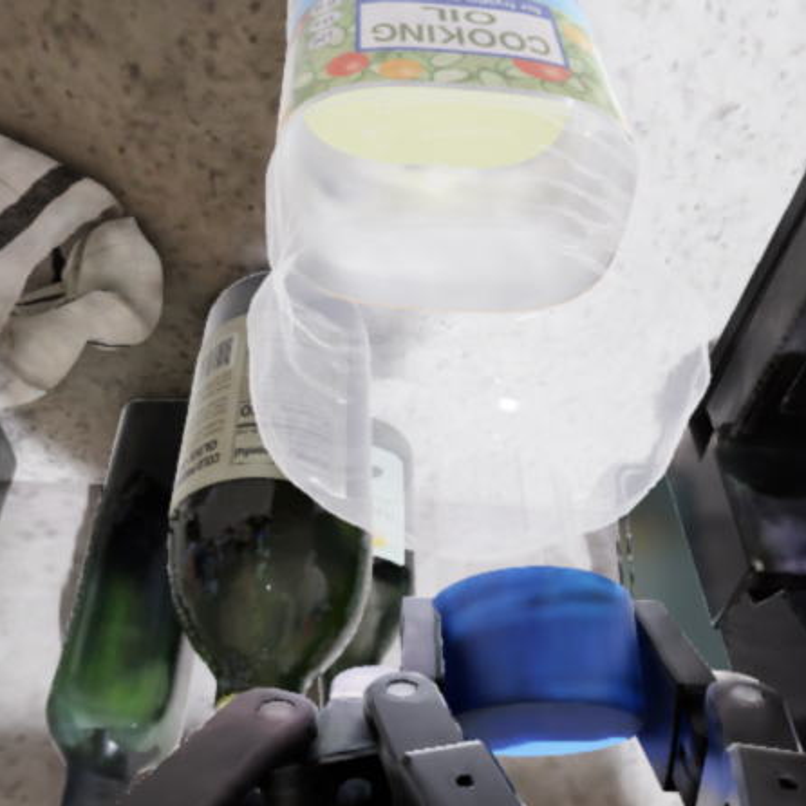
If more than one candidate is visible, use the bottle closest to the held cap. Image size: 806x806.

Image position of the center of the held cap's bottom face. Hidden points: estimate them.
(528, 607)
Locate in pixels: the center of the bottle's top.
(498, 582)
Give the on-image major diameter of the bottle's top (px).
169 px
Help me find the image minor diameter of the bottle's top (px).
96 px
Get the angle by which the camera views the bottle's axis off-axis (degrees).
55 deg
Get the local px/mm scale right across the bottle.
4.7
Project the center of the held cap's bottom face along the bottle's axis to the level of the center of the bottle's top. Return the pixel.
(524, 579)
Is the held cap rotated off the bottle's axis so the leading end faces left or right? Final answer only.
Right
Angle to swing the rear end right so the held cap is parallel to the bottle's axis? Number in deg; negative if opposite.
+4
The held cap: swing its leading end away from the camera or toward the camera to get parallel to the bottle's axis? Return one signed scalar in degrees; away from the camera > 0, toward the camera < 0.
+10
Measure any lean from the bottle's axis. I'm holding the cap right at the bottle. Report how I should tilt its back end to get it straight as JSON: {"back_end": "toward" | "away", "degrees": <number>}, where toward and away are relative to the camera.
{"back_end": "toward", "degrees": 10}
